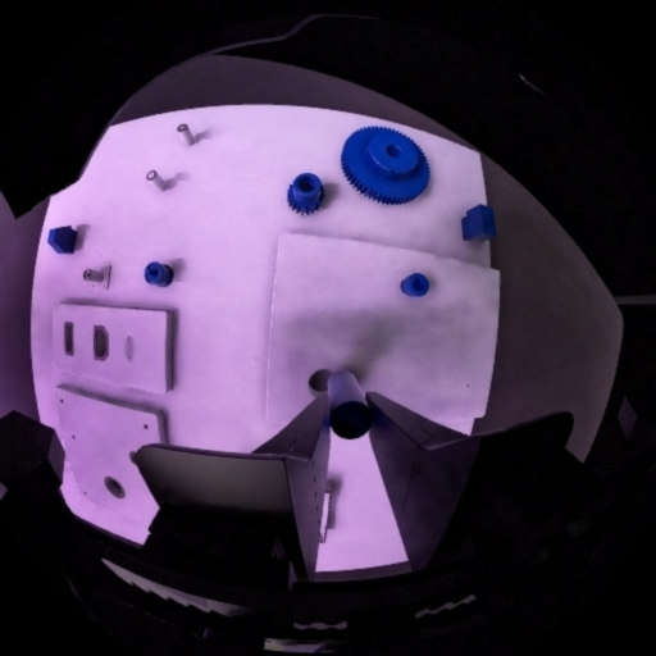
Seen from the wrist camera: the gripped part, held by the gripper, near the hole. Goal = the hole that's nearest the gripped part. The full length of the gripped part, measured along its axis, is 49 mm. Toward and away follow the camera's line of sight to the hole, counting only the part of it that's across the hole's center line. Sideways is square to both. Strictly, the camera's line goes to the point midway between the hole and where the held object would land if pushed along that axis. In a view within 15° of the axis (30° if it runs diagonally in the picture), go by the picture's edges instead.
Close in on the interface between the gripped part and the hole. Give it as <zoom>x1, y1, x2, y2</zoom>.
<zoom>290, 330, 420, 460</zoom>
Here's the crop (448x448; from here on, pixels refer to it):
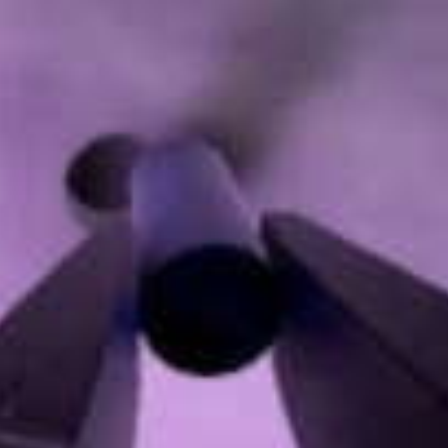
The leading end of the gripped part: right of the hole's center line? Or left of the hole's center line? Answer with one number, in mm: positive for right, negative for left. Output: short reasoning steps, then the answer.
Leading end at (180, 185), hole at (117, 185)
Gap along the axis ≈ 2.4 mm
Pushed straight in, it lands at (177, 181)
Its miss has a component of 54.3 px right
Scale that way ≈ 6.24 px/mm
Offset = 54.3 / 6.24 = 8.7 mm
Answer: 8.7
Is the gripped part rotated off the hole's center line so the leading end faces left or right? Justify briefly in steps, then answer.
Leading end at (180, 185)
30 mm back along its center line: (196, 250)
If it were straight, that would be at (223, 245)
The difference has a component of 25.5 px left
At about 7.93 px/mm, that's 25.5 / 7.93 = 3.2 mm
Its tail end leans asin(3.2 / 30) = 6° that way, so its leading end points right
Answer: Right
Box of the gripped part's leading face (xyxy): [130, 136, 229, 232]
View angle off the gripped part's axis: 16°
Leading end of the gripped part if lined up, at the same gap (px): (119, 189)
